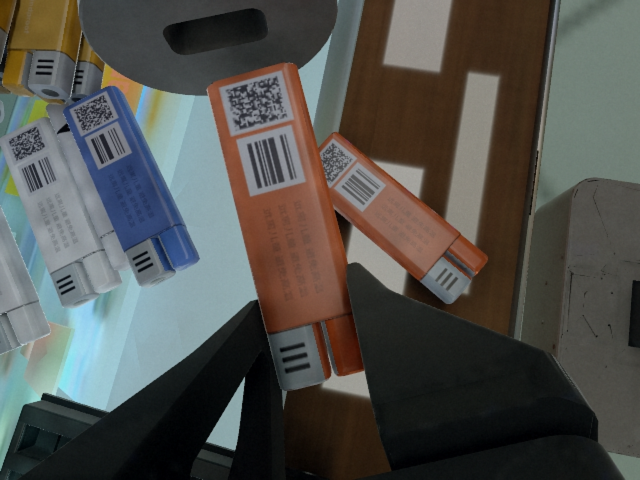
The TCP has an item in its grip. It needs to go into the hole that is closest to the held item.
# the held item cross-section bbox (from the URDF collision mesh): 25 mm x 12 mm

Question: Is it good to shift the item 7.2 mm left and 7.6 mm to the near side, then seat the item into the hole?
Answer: Not yet. Tilt the item's tail end 4° left and 6° to the near side, pivoting on its leading end. Roll it 2° clockwise, as seen from its tail end. Then make that move, and push it straight in.
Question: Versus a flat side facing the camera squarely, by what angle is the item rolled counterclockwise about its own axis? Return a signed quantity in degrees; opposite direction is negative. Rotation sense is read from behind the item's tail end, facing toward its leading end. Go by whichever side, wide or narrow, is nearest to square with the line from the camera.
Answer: 6
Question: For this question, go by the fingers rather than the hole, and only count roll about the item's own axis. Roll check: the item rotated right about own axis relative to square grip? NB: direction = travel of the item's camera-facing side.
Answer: Yes
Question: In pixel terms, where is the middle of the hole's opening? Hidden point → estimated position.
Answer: (217, 32)
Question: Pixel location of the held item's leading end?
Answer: (253, 80)
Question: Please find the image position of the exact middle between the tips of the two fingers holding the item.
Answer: (310, 300)
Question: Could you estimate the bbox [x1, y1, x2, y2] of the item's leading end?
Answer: [206, 61, 298, 97]
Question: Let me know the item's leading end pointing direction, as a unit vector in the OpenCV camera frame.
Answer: [-0.25, -0.97, 0.07]
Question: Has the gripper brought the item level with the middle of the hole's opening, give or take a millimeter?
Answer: No
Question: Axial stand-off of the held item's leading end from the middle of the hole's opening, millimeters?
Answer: 10.2 mm
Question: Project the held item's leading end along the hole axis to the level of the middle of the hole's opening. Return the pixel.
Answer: (247, 47)
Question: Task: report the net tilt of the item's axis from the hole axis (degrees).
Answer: 8
